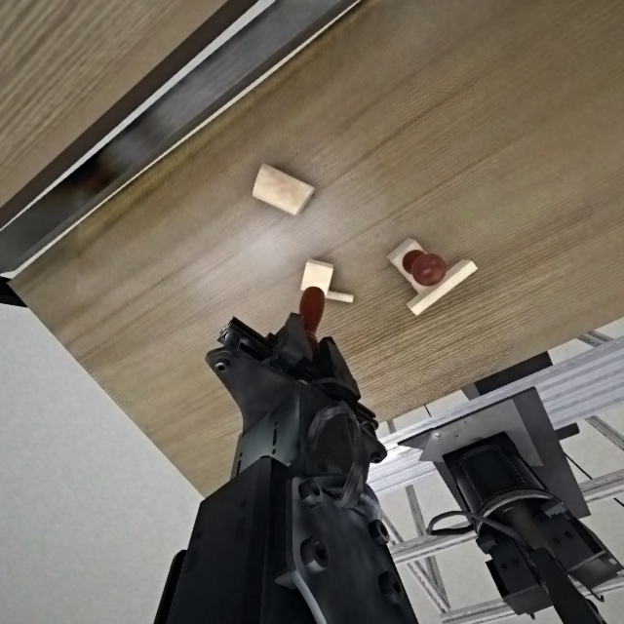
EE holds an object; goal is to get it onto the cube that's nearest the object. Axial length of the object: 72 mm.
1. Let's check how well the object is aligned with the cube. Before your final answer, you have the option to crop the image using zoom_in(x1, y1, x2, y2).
zoom_in(270, 220, 390, 340)
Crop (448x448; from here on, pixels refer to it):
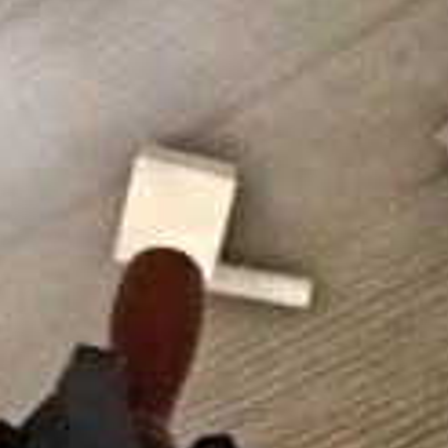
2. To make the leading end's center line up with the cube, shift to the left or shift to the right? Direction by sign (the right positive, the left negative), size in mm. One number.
-1.0
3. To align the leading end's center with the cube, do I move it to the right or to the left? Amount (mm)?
1.0 mm left
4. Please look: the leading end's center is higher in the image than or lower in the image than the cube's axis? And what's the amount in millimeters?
4.2 mm higher
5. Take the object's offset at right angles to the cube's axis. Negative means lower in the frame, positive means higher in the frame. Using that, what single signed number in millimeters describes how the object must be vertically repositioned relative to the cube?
-4.2 mm
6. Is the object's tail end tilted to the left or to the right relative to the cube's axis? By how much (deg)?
2.4° left
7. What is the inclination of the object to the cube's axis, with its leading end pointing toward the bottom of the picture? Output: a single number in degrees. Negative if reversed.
-15.2
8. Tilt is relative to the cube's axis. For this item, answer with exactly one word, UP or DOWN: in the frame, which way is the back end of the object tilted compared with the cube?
DOWN
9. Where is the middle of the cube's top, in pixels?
[174, 221]
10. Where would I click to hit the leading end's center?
[164, 279]
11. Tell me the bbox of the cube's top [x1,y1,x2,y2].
[112, 157, 237, 283]
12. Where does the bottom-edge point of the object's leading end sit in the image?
[165, 314]
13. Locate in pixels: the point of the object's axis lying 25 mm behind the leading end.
[152, 346]
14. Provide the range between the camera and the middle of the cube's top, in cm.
30.2 cm
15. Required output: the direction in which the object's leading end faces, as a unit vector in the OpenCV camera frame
[0.10, -0.56, 0.82]
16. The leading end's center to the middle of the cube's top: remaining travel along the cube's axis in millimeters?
Can't tell exactly when looking along the axis: roughly 58 to 89 mm. A side view would settle it.
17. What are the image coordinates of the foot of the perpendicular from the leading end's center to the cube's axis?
[159, 298]
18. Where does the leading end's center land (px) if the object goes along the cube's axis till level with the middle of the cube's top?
[177, 206]
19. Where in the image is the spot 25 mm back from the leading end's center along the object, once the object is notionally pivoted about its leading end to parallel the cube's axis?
[157, 315]
